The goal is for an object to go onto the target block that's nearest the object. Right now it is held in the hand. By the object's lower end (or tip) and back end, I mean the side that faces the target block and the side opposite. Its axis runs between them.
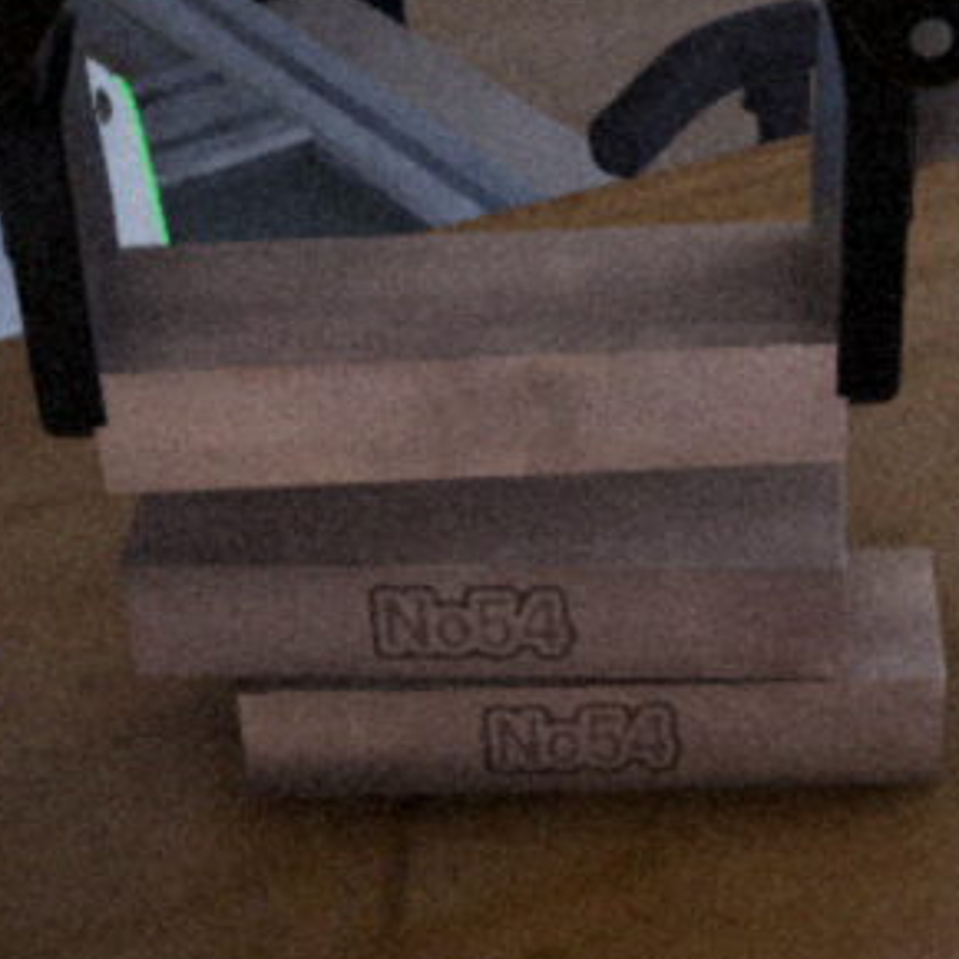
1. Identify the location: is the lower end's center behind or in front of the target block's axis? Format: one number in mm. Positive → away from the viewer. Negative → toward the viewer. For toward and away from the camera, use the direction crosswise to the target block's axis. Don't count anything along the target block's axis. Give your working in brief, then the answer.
Lower end at [478, 411], target block at [491, 500]
Gap along the axis ≈ 10.0 mm
Pushed straight on, it lands at [484, 490]
Its miss has a component of 10.2 px away from the viewer
Scale that way ≈ 5.24 px/mm
Offset = 10.2 / 5.24 = 1.9 mm
Final answer: 1.9

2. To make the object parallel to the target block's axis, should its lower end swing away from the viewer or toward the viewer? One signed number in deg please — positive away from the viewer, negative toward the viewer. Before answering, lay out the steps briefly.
If it were straight, the object would be seen about 58° from end-on
It's seen about 56° from end-on
Its back end leans 58 - 56 = 2° toward the viewer, so its lower end points away from the viewer
Final answer: -2

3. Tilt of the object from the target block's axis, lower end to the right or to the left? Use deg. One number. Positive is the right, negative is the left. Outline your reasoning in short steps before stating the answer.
Lower end at [478, 411]
10 mm back along its center line: [472, 330]
If it were straight, that would be at [471, 329]
The difference has a component of 1.1 px to the right
At about 9.77 px/mm, that's 1.1 / 9.77 = 0.1 mm
Its back end leans asin(0.1 / 10) = 1° that way, so its lower end points to the left
Final answer: -1

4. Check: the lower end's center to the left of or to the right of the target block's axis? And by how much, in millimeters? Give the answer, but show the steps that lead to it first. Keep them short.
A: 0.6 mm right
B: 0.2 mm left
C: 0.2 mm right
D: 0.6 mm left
Lower end at [478, 411], target block at [491, 500]
Gap along the axis ≈ 10.0 mm
Pushed straight on, it lands at [484, 490]
Its miss has a component of 6.0 px to the left
Scale that way ≈ 9.41 px/mm
Offset = 6.0 / 9.41 = 0.6 mm
Final answer: D

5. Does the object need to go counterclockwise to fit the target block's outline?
No
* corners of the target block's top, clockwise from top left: [158, 433], [846, 438], [847, 571], [112, 566]
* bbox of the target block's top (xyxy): [112, 433, 847, 571]
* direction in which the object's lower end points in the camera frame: [-0.01, 0.79, 0.61]
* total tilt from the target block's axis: 2°
